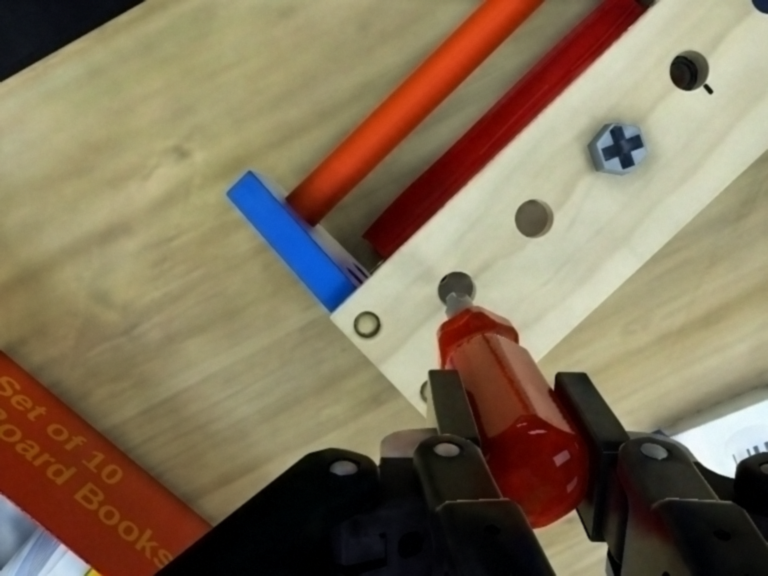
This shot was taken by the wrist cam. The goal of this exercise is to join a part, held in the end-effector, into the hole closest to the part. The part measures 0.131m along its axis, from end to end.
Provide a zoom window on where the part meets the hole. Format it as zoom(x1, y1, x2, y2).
zoom(410, 250, 510, 350)
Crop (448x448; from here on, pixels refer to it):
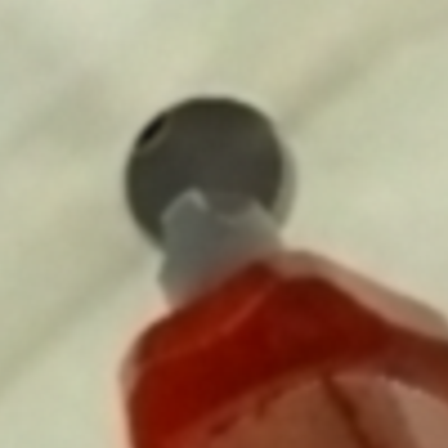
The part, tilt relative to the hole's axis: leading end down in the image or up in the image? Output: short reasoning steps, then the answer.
Leading end at [199, 212]
50 mm back along its center line: [286, 413]
If it were straight, that would be at [273, 302]
The difference has a component of 112.3 px down in the image
At about 14.53 px/mm, that's 112.3 / 14.53 = 7.7 mm
Its tail end leans asin(7.7 / 50) = 9° that way, so its leading end points up in the image
=> up
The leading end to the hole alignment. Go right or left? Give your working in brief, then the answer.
Leading end at [199, 212], hole at [211, 181]
Gap along the axis ≈ 11.3 mm
Pushed straight in, it lands at [186, 196]
Its miss has a component of 25.1 px left
Scale that way ≈ 11.51 px/mm
Offset = 25.1 / 11.51 = 2.2 mm
=> right
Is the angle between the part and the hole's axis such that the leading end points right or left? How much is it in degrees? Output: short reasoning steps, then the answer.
Leading end at [199, 212]
50 mm back along its center line: [286, 413]
If it were straight, that would be at [273, 302]
The difference has a component of 15.2 px right
At about 14.71 px/mm, that's 15.2 / 14.71 = 1.0 mm
Its tail end leans asin(1.0 / 50) = 1° that way, so its leading end points left
=> left, 1 degree
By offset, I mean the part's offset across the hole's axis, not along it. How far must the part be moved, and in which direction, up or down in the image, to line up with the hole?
1.3 mm up
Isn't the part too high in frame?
No
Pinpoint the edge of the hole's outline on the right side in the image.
[296, 181]
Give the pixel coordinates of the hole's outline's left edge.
[126, 181]
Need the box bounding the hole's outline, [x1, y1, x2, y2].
[126, 97, 296, 265]
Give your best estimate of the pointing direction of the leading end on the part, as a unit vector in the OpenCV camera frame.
[-0.02, -0.26, 0.96]
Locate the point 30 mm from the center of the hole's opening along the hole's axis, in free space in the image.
[252, 225]
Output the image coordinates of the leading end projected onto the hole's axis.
[225, 196]
